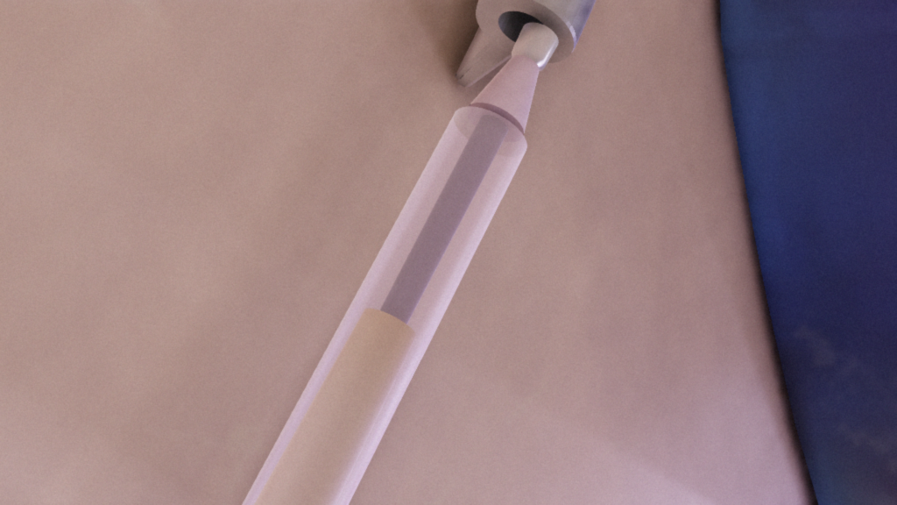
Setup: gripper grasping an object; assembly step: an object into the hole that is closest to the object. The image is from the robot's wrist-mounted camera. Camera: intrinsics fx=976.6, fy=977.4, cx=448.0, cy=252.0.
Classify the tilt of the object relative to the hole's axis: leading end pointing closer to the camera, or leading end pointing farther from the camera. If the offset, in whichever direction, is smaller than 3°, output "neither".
neither

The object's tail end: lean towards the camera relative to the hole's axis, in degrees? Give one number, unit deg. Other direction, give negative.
+1

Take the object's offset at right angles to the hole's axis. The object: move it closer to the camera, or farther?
Farther

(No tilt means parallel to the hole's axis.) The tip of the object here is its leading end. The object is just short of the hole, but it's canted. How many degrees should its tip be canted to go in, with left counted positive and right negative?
+2°

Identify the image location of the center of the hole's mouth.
[524, 29]

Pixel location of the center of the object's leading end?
[540, 36]

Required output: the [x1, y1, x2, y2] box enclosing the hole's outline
[498, 11, 550, 48]

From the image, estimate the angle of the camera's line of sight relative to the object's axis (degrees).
56°

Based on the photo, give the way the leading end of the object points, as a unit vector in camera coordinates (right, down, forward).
[0.43, -0.83, 0.35]

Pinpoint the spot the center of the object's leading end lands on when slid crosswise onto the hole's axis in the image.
[521, 36]

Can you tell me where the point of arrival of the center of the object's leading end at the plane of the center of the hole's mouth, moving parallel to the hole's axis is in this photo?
[543, 29]

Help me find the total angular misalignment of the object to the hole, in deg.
3°

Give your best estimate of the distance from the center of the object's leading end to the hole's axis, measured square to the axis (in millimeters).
3.0 mm
